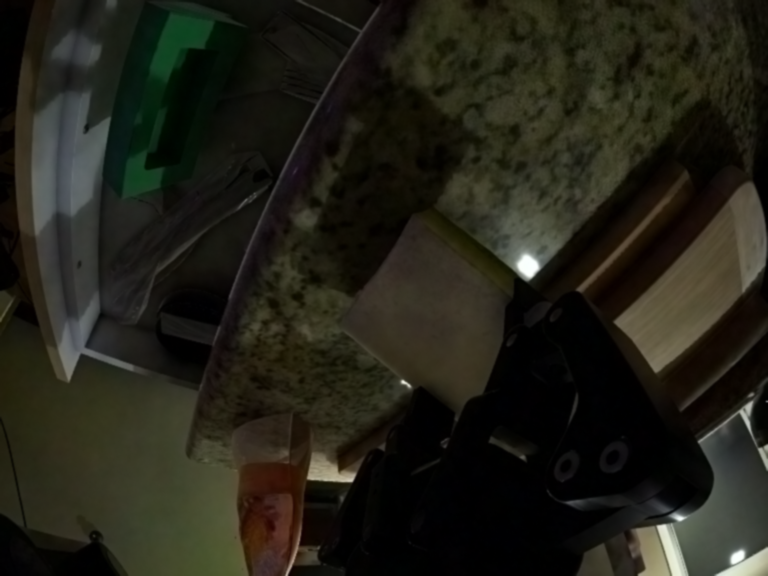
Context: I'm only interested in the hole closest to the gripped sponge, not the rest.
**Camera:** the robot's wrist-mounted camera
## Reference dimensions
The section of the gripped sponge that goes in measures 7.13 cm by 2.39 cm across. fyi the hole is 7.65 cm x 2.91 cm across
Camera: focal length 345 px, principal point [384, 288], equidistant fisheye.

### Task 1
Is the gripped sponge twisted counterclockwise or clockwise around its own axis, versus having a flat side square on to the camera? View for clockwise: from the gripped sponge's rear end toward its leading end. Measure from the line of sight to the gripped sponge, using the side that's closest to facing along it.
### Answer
counterclockwise

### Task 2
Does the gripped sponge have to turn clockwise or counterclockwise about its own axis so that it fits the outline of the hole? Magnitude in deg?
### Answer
clockwise, 4°

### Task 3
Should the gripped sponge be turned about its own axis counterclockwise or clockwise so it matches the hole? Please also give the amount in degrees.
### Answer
clockwise, 4°

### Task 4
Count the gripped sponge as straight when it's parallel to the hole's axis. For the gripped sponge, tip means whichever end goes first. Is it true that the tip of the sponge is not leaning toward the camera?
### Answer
Yes

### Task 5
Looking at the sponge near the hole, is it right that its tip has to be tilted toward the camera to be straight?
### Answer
Yes

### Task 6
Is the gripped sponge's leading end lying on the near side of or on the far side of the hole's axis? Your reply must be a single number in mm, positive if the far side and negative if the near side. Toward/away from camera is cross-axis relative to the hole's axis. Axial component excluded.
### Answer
+5.0

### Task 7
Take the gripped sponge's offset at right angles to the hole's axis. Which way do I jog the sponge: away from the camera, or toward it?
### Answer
toward

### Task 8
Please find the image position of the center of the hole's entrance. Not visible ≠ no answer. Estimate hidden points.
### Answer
[177, 111]

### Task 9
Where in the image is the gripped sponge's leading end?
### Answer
[380, 268]

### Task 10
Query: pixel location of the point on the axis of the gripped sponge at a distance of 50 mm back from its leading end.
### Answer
[466, 339]

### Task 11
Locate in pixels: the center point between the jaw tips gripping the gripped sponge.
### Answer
[481, 333]

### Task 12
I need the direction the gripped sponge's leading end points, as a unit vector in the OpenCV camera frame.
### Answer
[-0.77, -0.63, 0.09]

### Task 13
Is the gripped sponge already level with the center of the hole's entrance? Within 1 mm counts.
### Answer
no

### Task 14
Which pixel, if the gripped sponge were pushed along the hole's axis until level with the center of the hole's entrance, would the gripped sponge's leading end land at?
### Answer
[184, 112]

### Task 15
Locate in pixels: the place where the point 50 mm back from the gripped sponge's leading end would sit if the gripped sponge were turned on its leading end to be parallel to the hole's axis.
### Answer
[465, 338]
